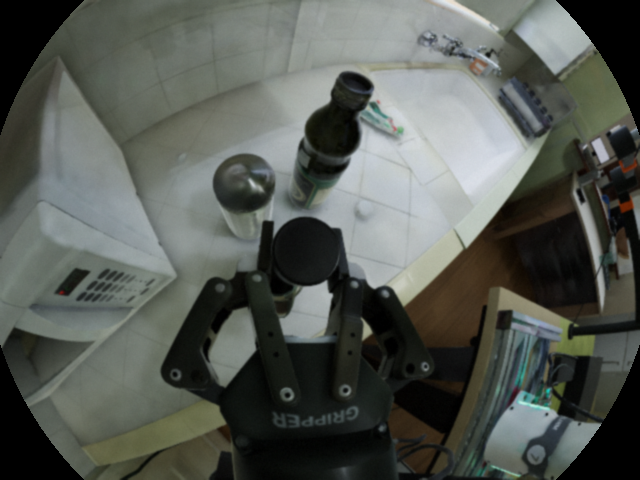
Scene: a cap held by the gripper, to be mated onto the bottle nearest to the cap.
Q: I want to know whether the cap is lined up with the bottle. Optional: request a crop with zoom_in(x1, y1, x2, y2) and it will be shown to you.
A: zoom_in(220, 150, 370, 300)
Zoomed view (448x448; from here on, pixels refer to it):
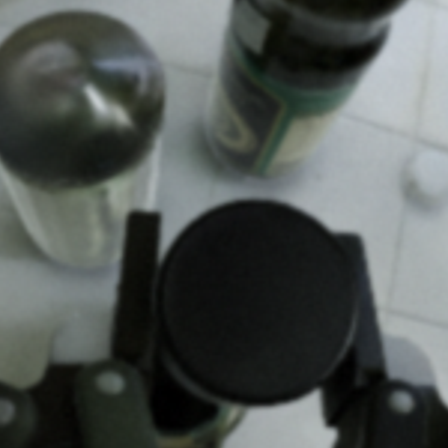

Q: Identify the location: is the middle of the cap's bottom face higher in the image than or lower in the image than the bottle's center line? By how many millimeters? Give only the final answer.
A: higher, 9.4 mm

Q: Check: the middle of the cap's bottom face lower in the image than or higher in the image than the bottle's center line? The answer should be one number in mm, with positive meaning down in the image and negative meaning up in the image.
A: -9.4

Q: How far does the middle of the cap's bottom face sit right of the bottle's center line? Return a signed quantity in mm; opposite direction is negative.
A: +12.6

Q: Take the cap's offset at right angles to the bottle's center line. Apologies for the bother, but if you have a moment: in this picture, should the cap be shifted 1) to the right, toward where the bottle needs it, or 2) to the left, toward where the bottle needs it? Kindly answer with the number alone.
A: 2

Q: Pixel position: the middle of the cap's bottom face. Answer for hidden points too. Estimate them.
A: (246, 310)

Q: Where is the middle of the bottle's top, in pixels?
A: (176, 368)

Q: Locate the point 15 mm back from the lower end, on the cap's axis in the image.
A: (261, 300)

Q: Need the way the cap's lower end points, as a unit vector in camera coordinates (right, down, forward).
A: [-0.26, 0.18, 0.95]

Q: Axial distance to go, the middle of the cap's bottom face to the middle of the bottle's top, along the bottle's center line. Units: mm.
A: Can't tell exactly from nearly end-on: about 26 to 44 mm. A look from the side would settle it.

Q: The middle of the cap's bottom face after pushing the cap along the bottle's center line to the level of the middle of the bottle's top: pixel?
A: (228, 332)

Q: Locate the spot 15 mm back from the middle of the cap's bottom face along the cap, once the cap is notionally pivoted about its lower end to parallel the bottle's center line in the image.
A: (258, 295)

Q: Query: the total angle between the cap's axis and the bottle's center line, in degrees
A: 4°
